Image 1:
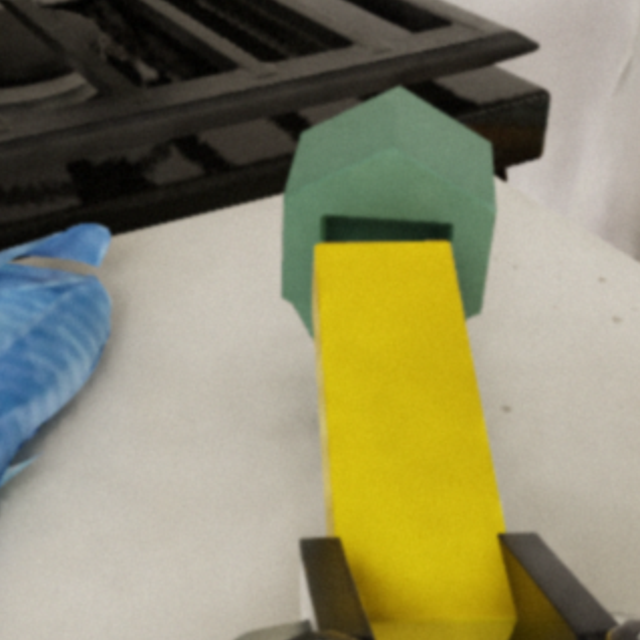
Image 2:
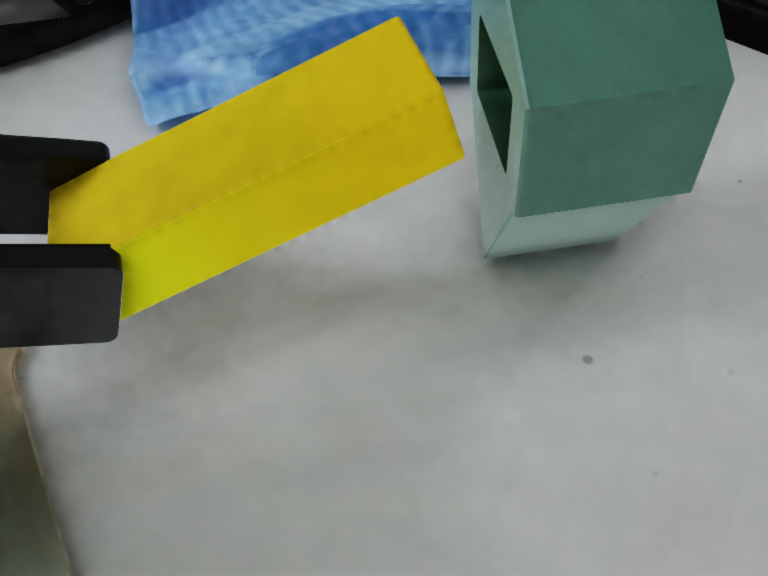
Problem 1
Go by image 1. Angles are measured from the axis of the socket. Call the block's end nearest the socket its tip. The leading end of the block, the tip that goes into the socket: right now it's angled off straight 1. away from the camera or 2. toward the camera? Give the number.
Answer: 2
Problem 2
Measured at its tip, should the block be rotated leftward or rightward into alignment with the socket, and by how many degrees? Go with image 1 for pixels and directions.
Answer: Rightward, 9.4°
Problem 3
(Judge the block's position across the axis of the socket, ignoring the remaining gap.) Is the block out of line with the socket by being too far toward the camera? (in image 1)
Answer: Yes
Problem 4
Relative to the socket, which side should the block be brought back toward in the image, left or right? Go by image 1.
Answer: Right
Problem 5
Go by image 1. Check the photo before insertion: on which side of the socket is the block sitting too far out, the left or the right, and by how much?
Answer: The left, 0.8 mm
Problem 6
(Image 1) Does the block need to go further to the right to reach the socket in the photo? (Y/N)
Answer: Y
